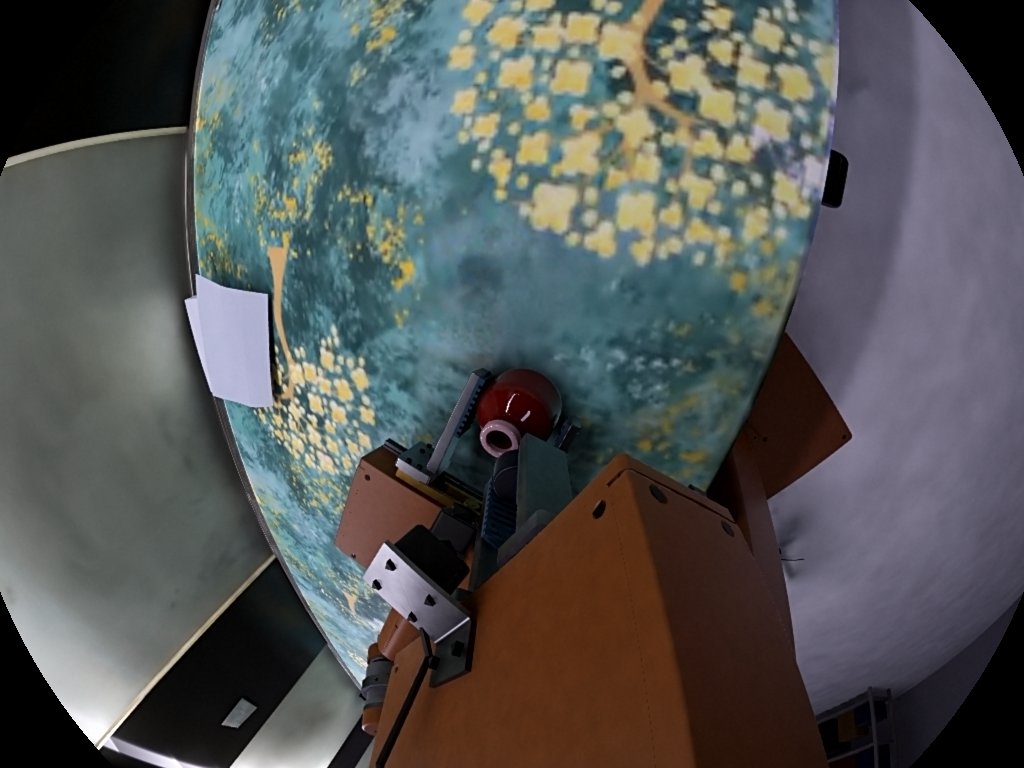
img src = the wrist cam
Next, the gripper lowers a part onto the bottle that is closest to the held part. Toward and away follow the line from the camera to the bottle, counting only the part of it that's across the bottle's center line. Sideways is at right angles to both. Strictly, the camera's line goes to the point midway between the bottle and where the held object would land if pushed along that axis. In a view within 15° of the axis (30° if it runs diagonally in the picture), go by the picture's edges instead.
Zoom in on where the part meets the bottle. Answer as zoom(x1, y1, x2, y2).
zoom(460, 390, 600, 530)
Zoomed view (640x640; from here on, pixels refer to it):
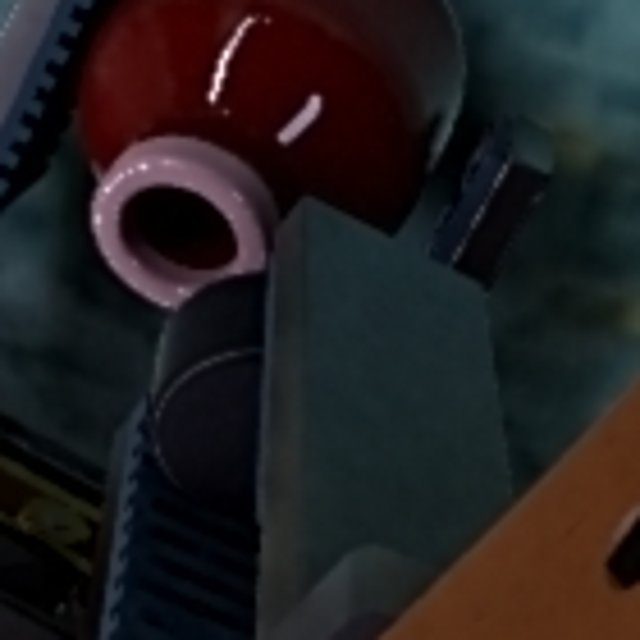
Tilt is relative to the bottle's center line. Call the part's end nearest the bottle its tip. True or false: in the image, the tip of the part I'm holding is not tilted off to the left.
False
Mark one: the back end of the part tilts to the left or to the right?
right
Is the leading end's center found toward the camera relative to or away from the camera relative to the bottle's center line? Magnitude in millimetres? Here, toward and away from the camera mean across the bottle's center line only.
1.7 mm away
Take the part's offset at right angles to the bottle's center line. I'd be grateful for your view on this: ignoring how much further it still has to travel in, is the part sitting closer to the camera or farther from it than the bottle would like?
farther
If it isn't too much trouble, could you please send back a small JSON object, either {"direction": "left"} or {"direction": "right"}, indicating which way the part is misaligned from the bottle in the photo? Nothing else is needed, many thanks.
{"direction": "right"}
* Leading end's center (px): (273, 360)
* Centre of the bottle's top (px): (176, 240)
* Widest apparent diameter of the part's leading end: 230 px
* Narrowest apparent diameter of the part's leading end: 175 px
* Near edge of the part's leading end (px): (321, 278)
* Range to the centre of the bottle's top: 20.3 cm
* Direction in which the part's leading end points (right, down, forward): [0.08, -0.45, 0.89]
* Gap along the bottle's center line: 7.5 mm
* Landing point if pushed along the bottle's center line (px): (293, 322)
